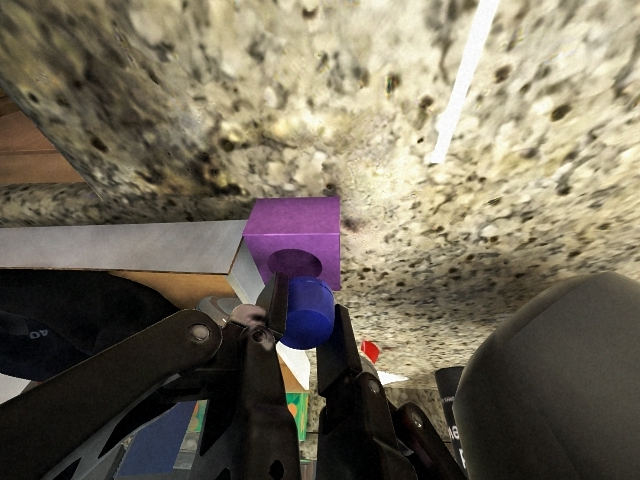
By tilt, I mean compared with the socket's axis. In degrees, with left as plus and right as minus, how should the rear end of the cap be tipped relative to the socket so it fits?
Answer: +3°

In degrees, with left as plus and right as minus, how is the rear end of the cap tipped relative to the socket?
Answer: -3°

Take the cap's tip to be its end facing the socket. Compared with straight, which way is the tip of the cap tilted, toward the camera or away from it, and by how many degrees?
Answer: Away from the camera, 21°

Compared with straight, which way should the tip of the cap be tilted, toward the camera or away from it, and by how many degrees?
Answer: Toward the camera, 21°

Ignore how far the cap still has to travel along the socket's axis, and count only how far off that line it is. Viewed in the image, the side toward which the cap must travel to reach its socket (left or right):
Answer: Left
